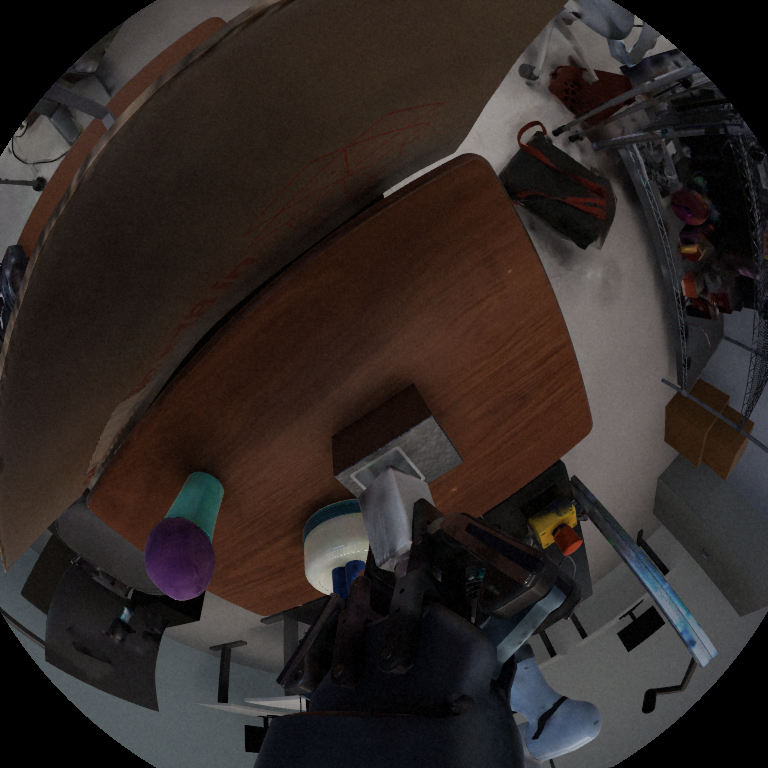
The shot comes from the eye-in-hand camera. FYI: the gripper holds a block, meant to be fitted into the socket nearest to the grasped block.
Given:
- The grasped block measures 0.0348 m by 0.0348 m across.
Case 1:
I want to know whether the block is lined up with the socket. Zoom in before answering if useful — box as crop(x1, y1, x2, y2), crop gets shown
crop(280, 390, 460, 570)
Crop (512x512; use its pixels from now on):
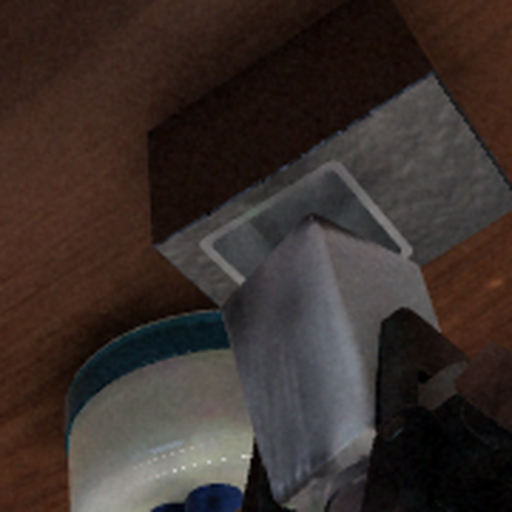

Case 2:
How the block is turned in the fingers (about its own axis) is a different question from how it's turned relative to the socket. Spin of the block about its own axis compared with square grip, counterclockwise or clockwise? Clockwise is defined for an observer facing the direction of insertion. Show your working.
Across its leading end, its midline runs from [275, 330] to [367, 237]
Square in the fingers, that would run from [270, 328] to [373, 240]
So it's rolled about 6° counterclockwise
So: counterclockwise

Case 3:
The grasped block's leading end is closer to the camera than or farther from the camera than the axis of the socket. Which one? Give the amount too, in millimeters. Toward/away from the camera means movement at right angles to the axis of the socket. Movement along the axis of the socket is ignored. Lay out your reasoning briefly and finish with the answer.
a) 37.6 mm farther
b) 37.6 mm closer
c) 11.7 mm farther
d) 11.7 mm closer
Leading end at [320, 285], socket at [309, 249]
Gap along the axis ≈ 25.7 mm
Pushed straight in, it lands at [301, 217]
Its miss has a component of 32.9 px closer to the camera
Scale that way ≈ 2.81 px/mm
Offset = 32.9 / 2.81 = 11.7 mm
So: d

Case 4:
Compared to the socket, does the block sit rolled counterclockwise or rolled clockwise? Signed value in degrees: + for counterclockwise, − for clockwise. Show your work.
Across its leading end, its midline runs from [275, 330] to [367, 237]
Matched to the socket, that would run from [259, 321] to [383, 248]
So it's rolled about 19° counterclockwise
So: 19

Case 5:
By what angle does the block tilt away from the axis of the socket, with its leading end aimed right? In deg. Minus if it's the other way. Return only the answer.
0

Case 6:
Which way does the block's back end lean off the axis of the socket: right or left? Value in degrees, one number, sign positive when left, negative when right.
0

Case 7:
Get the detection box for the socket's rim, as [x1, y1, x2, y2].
[208, 167, 404, 319]

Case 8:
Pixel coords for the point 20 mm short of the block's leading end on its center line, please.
[338, 347]

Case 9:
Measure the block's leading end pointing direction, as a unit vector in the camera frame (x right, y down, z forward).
[-0.17, -0.40, 0.90]

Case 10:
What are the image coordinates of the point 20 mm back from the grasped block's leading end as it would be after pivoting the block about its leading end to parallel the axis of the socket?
[337, 348]

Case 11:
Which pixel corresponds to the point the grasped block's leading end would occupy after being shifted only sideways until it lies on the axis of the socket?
[328, 317]

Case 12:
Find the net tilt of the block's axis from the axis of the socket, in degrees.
1
